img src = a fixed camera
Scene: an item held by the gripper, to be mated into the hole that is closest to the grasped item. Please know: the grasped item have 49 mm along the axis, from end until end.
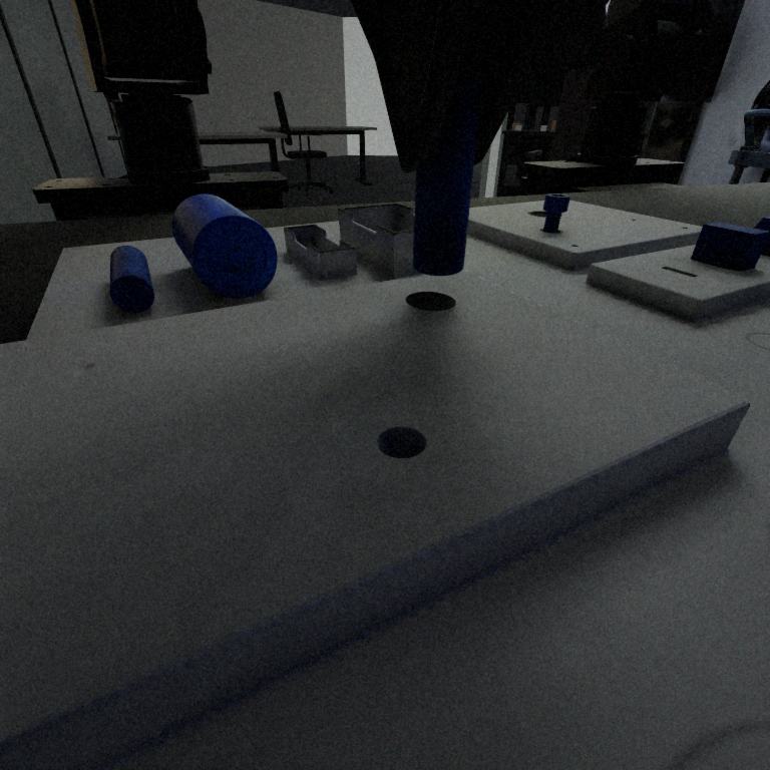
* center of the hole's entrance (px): (431, 300)
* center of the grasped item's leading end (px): (437, 268)
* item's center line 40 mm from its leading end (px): (448, 120)
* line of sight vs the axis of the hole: 69°
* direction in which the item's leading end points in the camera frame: [0.00, 0.84, 0.54]
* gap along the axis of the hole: 10.2 mm
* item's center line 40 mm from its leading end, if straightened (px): (448, 120)
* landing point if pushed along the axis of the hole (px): (435, 299)

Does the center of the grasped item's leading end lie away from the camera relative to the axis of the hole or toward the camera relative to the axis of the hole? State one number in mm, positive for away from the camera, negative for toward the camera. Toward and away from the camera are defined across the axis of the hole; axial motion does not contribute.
+1.2

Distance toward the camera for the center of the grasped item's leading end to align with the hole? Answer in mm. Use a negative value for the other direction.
+1.2

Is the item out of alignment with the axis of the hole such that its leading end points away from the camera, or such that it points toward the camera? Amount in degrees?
0°

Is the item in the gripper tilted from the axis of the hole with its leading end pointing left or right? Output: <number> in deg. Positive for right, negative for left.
0
